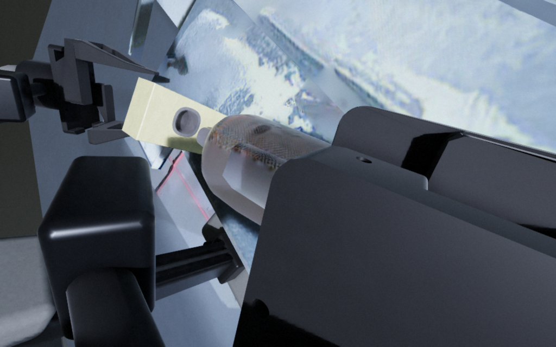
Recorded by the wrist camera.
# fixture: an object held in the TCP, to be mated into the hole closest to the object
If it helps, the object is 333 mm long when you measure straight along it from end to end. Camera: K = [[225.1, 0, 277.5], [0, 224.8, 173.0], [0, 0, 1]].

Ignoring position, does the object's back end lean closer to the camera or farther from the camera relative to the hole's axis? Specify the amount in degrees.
Farther, 1 degree
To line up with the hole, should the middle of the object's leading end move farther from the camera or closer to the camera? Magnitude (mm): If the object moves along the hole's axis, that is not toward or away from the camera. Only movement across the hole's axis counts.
Closer, 10.5 mm
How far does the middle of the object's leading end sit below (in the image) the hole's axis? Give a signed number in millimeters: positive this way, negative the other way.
4.2
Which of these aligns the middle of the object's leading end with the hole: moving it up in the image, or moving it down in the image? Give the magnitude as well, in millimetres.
Up, 4.2 mm
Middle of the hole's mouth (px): (187, 122)
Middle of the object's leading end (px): (204, 136)
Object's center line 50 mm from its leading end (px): (243, 156)
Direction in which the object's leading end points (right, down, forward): [-0.77, -0.39, 0.51]
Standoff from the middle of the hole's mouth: 16.0 mm
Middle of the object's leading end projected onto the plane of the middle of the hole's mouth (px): (194, 131)
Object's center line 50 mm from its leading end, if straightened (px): (243, 155)
